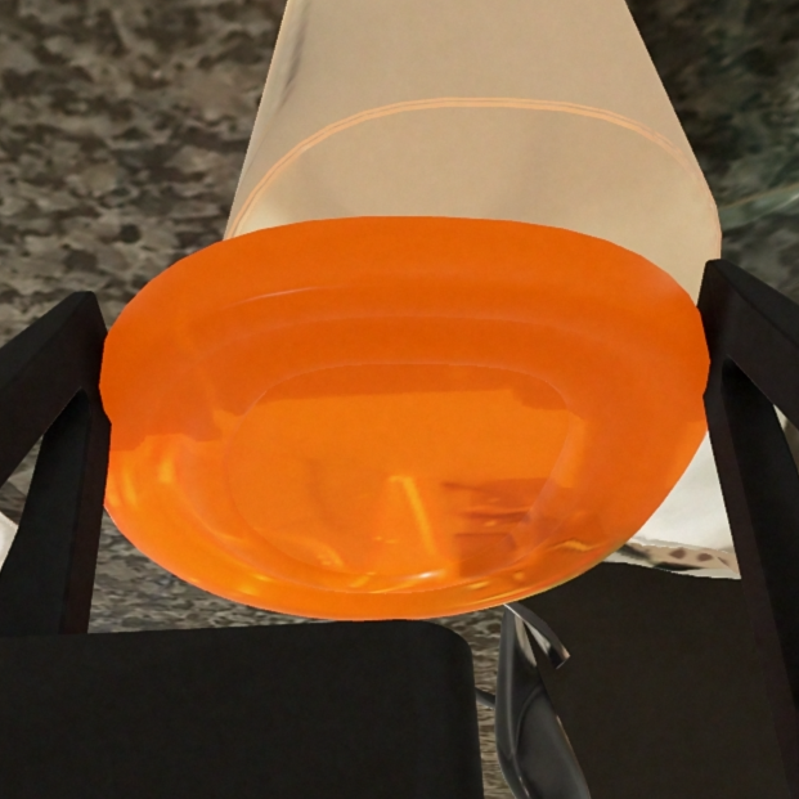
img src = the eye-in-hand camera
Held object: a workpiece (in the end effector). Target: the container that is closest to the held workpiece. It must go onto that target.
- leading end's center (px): (387, 452)
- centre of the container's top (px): (451, 369)
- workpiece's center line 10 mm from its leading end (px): (388, 504)
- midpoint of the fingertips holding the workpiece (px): (400, 308)
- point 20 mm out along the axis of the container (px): (459, 455)
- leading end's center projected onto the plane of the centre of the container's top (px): (384, 376)
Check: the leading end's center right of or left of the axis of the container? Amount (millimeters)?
left, 12.8 mm
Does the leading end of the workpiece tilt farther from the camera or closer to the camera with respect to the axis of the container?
closer
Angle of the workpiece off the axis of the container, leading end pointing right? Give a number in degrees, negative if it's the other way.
1
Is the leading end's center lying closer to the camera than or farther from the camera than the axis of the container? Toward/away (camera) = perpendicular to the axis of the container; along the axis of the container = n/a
farther
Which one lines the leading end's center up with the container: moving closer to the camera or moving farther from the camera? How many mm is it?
closer, 0.8 mm
